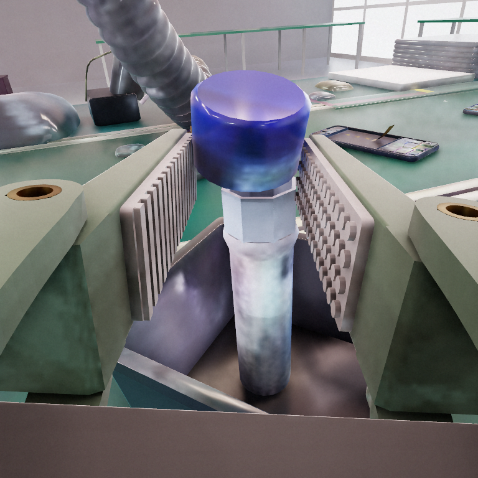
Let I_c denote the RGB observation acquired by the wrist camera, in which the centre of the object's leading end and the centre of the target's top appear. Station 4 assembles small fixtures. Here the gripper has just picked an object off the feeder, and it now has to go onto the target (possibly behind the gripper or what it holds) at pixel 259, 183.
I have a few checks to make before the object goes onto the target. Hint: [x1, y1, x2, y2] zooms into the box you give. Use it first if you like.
[140, 70, 340, 270]
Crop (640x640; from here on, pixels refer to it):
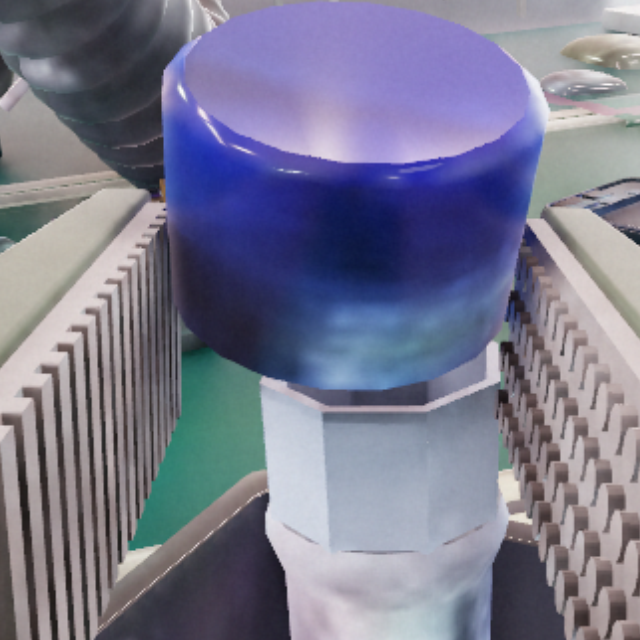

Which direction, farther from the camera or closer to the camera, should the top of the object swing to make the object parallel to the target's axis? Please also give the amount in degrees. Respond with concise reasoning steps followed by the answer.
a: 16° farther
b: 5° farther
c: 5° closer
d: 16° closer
If it were straight, the object would be seen about 71° from end-on
It's seen about 55° from end-on
Its top leans 71 - 55 = 16° closer to the camera, so its leading end points farther from the camera
Answer: a

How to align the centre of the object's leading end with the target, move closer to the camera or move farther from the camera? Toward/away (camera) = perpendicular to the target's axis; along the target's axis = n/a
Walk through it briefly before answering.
Leading end at (339, 281), target at (381, 362)
Gap along the axis ≈ 13.9 mm
Pushed straight on, it lands at (345, 406)
Its miss has a component of 41.9 px closer to the camera
Scale that way ≈ 3.6 px/mm
Offset = 41.9 / 3.6 = 11.6 mm
Answer: farther

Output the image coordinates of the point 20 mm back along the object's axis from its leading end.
(355, 92)

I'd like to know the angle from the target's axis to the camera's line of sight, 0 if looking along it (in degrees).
67°

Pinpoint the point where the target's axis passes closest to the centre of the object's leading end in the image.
(378, 244)
